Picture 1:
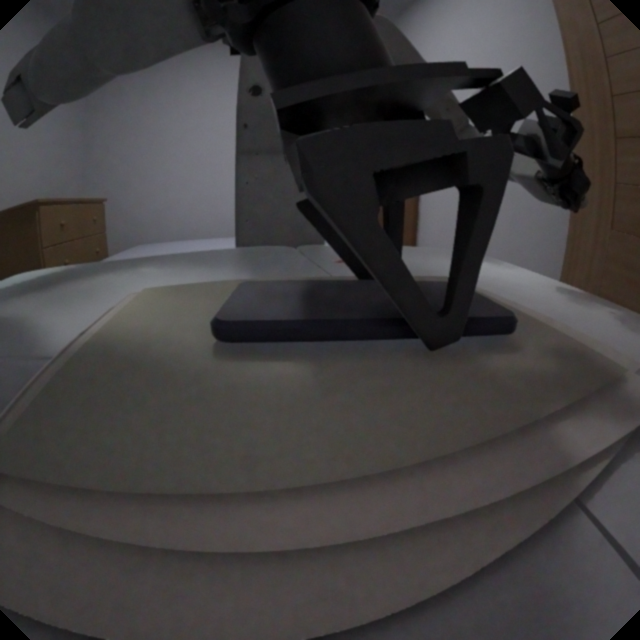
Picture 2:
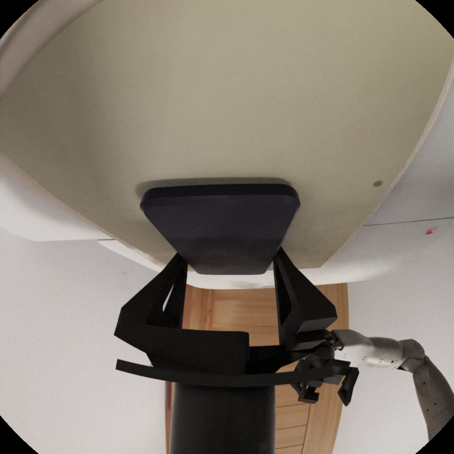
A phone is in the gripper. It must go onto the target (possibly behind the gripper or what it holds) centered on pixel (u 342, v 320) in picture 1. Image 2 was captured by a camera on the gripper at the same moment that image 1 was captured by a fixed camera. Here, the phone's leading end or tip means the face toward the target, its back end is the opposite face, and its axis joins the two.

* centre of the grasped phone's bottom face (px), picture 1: (367, 313)
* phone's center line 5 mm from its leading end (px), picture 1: (368, 303)
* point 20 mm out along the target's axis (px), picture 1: (344, 279)
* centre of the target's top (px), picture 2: (224, 231)
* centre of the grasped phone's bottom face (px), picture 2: (226, 242)
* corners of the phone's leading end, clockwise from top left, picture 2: (137, 186), (301, 181), (265, 265), (197, 266)
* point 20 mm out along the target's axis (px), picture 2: (223, 261)
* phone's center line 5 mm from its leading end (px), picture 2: (226, 249)
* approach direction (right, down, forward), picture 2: [0.03, -0.91, 0.41]
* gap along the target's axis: 3 mm
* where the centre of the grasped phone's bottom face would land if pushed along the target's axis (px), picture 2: (227, 238)
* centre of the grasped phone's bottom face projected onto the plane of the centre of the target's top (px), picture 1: (367, 319)
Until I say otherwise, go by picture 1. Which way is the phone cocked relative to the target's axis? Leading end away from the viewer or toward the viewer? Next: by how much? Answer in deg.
toward, 1 deg
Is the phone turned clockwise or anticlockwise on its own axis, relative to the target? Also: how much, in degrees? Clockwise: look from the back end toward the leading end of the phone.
clockwise, 8 deg
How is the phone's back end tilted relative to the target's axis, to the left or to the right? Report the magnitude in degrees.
left, 1 deg
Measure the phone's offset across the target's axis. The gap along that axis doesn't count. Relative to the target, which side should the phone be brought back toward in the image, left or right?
Left
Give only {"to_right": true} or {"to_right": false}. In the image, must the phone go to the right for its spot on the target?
{"to_right": false}
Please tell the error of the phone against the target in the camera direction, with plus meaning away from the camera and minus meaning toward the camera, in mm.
+4 mm
